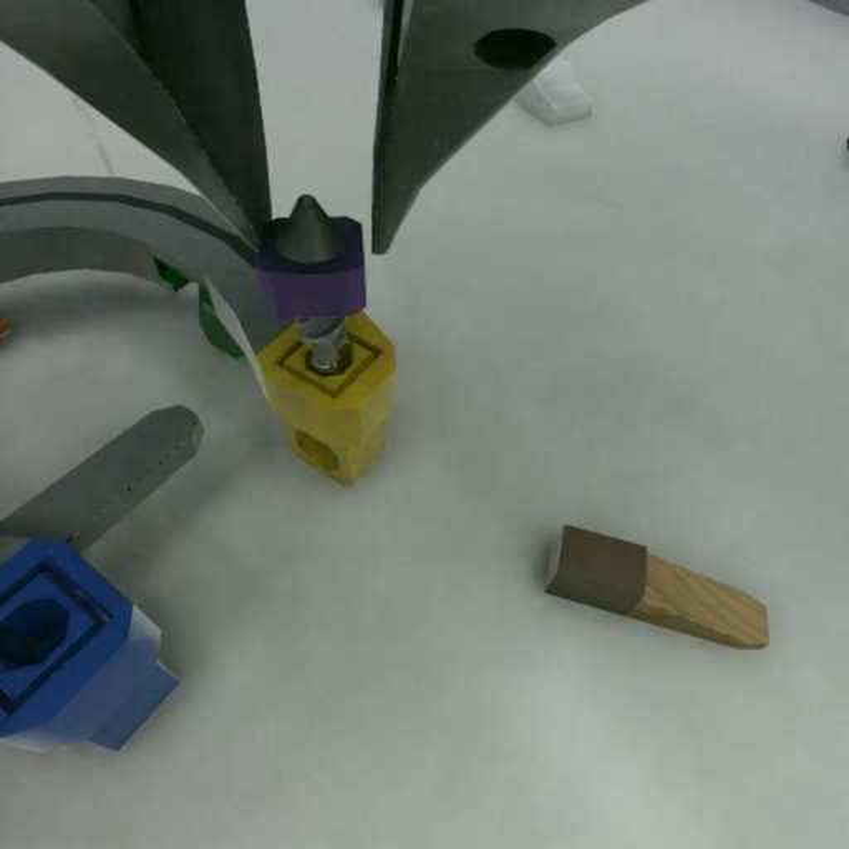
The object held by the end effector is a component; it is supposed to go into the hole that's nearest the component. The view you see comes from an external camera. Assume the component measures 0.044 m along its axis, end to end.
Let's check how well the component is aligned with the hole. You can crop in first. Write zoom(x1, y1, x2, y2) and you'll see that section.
zoom(230, 250, 440, 460)
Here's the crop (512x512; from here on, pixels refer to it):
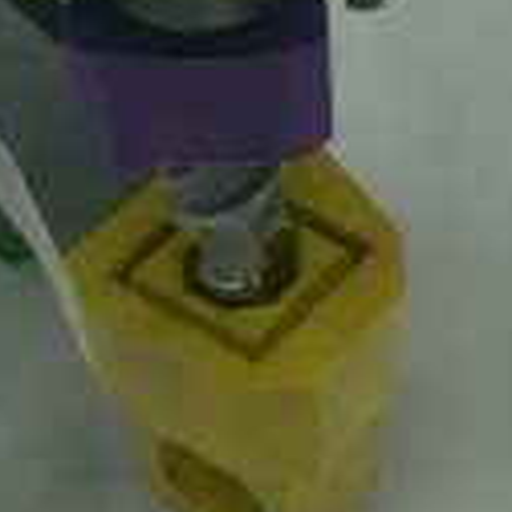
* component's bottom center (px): (235, 284)
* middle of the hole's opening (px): (239, 260)
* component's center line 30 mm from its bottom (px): (204, 25)
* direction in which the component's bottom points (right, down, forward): [-0.04, 0.66, 0.75]
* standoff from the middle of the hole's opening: 1.2 mm
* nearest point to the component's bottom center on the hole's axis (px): (239, 252)
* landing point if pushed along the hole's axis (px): (235, 292)

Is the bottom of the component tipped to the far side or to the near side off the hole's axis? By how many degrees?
near side, 5°

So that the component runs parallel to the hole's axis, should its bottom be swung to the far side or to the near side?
far side

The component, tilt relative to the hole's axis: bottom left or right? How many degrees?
0°

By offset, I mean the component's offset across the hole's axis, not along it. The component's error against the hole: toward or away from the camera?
Toward
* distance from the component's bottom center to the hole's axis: 4.4 mm
